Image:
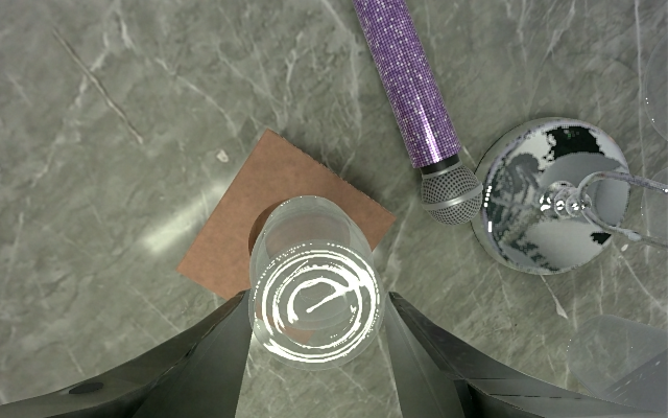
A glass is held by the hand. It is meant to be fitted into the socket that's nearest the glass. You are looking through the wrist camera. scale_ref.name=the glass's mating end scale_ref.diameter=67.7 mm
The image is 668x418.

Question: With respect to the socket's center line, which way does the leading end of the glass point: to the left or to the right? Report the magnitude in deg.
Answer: 2° left
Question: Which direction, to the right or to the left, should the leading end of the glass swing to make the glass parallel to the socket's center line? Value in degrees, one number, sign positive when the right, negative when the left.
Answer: 2
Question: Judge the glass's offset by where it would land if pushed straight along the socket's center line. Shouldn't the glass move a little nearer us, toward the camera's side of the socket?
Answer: No
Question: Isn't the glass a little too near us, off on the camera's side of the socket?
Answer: Yes
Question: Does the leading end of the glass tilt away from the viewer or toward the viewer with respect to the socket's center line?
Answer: away
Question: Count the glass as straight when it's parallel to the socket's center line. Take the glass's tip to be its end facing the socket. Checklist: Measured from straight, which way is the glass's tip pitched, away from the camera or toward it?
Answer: The tip is pitched 2° away from the camera.
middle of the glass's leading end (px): (308, 240)
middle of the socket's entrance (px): (297, 245)
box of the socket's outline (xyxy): [248, 198, 344, 290]
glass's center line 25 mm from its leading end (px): (309, 249)
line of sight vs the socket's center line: 17°
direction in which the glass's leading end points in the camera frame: [-0.11, -0.14, 0.98]
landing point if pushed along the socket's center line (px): (308, 240)
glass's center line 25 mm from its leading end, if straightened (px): (308, 250)
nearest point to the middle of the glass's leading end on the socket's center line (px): (297, 246)
